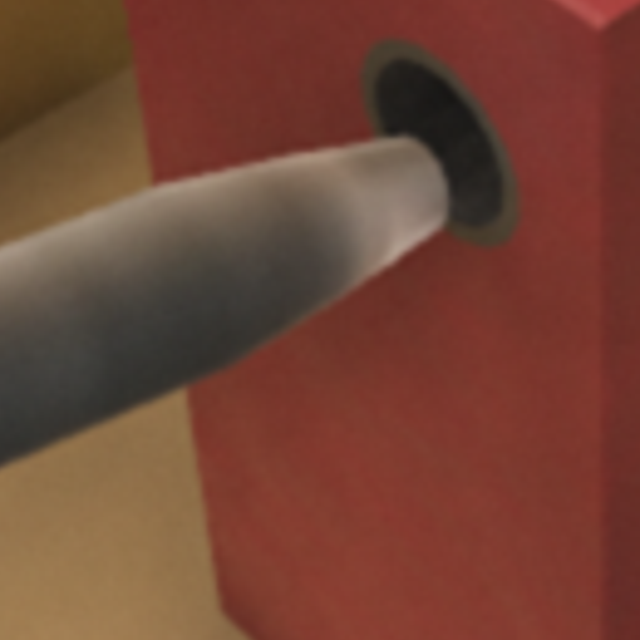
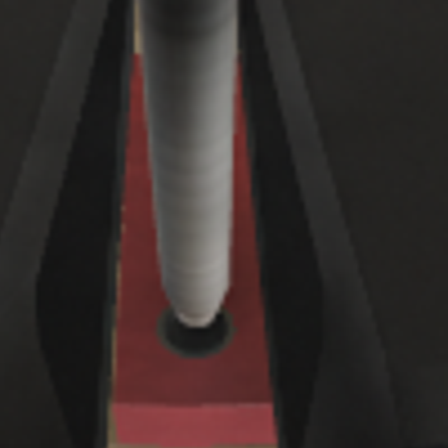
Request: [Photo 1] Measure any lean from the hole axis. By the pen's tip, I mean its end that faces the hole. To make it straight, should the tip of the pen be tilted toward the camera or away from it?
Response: The tip should be tilted 10° toward the camera.

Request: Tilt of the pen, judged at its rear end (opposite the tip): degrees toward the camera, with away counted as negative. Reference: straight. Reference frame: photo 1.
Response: 10°

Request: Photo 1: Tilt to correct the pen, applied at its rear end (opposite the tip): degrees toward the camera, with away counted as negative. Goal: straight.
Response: -10°

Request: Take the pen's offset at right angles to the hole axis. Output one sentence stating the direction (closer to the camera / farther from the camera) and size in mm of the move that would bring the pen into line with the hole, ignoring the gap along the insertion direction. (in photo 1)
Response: Move it 1.9 mm closer to the camera.

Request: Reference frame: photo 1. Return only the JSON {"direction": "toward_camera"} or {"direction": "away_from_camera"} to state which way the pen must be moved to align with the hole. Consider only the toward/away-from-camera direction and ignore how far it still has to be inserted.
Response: {"direction": "toward_camera"}

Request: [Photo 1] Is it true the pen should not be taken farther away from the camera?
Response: Yes

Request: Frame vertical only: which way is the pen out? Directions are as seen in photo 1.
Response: Toward the bottom

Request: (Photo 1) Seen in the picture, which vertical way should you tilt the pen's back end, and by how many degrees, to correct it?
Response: Down, 8°
